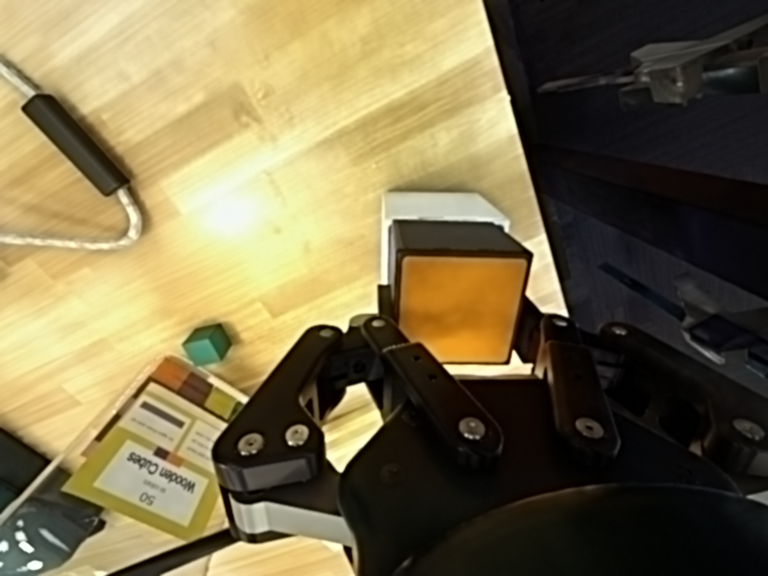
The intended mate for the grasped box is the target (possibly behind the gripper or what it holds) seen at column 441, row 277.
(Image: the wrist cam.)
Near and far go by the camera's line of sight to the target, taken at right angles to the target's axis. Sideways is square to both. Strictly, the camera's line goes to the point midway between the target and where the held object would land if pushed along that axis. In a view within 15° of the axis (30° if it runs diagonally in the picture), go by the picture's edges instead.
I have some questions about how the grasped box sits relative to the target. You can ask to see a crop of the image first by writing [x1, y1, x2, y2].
[340, 160, 580, 400]
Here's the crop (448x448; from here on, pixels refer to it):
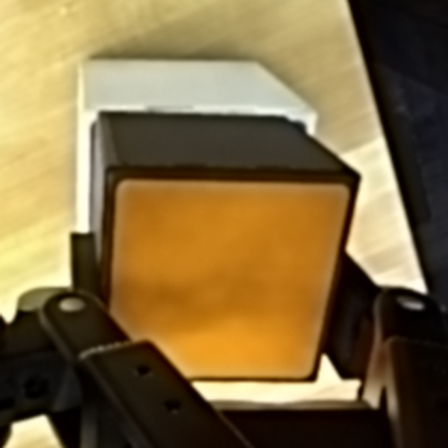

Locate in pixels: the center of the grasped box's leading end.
(182, 200)

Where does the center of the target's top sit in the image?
(190, 218)

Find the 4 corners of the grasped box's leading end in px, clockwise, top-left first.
(96, 108), (286, 113), (259, 281), (90, 278)

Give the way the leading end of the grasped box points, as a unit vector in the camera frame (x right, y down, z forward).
[-0.01, -0.41, 0.91]

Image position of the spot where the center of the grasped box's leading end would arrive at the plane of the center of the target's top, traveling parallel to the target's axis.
(178, 187)

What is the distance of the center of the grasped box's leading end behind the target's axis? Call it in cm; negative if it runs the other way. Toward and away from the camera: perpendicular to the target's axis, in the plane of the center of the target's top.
-1.2

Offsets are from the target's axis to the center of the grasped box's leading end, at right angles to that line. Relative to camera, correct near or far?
Far

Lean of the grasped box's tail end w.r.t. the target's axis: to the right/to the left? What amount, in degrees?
1° right

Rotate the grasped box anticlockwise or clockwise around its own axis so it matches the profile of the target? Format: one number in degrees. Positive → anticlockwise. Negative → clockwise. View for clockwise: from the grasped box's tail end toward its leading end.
1

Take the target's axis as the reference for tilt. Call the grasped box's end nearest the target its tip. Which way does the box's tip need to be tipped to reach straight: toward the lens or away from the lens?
Toward the lens, by 3°.

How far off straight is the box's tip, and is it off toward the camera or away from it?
3°, away from the camera

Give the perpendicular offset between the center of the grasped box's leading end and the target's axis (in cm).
1.2
